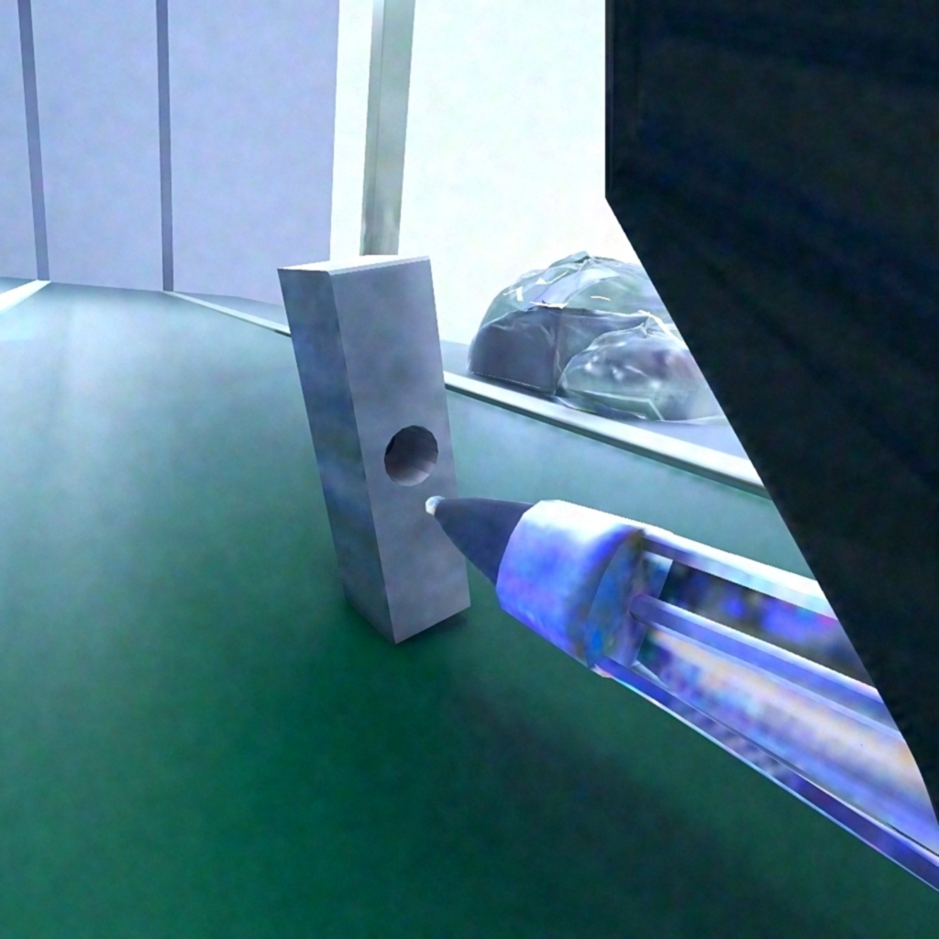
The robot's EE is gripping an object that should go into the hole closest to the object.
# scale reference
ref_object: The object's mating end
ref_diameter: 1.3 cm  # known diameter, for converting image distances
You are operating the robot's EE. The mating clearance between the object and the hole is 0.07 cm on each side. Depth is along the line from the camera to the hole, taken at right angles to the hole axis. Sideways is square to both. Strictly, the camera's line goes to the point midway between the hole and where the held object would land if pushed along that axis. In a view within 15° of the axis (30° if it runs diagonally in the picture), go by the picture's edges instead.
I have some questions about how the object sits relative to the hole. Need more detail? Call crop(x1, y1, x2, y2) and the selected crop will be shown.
crop(280, 350, 630, 700)
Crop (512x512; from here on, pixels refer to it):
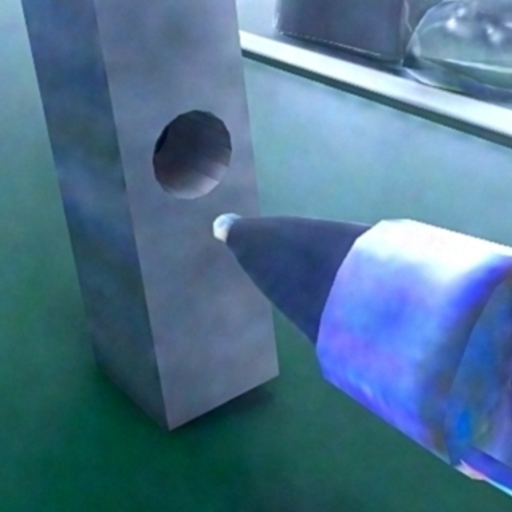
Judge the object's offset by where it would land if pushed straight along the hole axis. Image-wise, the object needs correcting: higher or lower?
Higher
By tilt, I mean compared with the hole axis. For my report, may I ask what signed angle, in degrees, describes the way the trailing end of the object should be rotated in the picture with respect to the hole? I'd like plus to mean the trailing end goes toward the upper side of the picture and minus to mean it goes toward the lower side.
-1.9°
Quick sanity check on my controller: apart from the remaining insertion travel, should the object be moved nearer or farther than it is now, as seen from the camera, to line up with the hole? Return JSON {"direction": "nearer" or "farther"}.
{"direction": "farther"}
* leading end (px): (220, 225)
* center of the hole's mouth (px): (193, 155)
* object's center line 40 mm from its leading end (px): (435, 330)
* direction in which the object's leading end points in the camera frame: [-0.61, -0.23, 0.76]
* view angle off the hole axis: 34.7°
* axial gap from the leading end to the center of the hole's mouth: 20 mm
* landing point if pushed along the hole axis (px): (149, 185)
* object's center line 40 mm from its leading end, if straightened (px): (426, 340)
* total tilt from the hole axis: 2.1°
